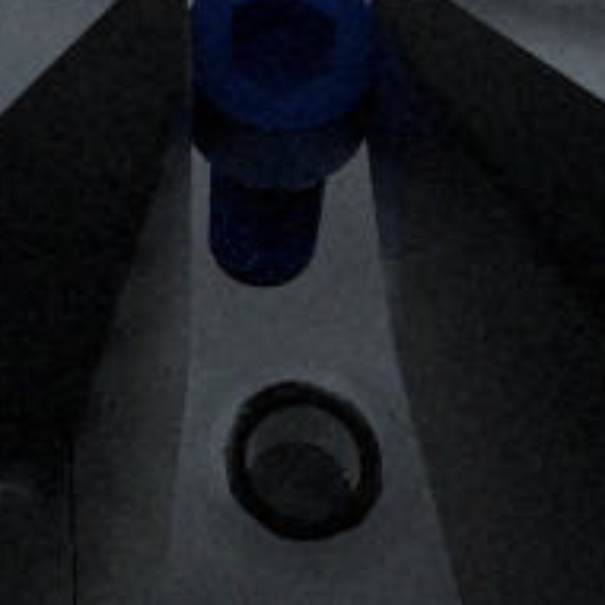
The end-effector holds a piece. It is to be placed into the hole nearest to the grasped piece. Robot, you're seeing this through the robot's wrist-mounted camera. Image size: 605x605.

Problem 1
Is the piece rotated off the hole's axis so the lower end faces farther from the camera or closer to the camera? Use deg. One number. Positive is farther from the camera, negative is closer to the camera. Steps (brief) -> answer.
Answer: Lower end at (262, 238)
20 mm back along its center line: (275, 103)
If it were straight, that would be at (272, 95)
The difference has a component of 7.4 px closer to the camera
At about 13.56 px/mm, that's 7.4 / 13.56 = 0.5 mm
Its upper end leans asin(0.5 / 20) = 1° that way, so its lower end points farther from the camera
=> 1
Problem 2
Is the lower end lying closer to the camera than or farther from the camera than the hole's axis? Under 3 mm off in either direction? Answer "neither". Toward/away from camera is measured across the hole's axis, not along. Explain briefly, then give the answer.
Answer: Lower end at (262, 238), hole at (303, 459)
Gap along the axis ≈ 24.1 mm
Pushed straight in, it lands at (252, 371)
Its miss has a component of 80.5 px farther from the camera
Scale that way ≈ 12.17 px/mm
Offset = 80.5 / 12.17 = 6.6 mm
=> farther
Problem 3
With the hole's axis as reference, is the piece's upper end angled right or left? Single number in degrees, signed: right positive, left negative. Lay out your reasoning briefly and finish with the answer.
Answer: Lower end at (262, 238)
20 mm back along its center line: (275, 103)
If it were straight, that would be at (272, 95)
The difference has a component of 3.3 px right
At about 15.5 px/mm, that's 3.3 / 15.5 = 0.2 mm
Its upper end leans asin(0.2 / 20) = 1° that way, so its lower end points left
=> 1
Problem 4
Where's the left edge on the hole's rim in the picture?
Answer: (245, 451)
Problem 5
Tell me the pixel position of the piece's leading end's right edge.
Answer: (317, 245)
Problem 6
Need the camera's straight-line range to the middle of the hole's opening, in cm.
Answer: 15.1 cm
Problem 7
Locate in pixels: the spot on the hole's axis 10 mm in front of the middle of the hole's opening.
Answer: (309, 411)
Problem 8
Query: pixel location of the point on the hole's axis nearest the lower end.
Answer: (320, 334)
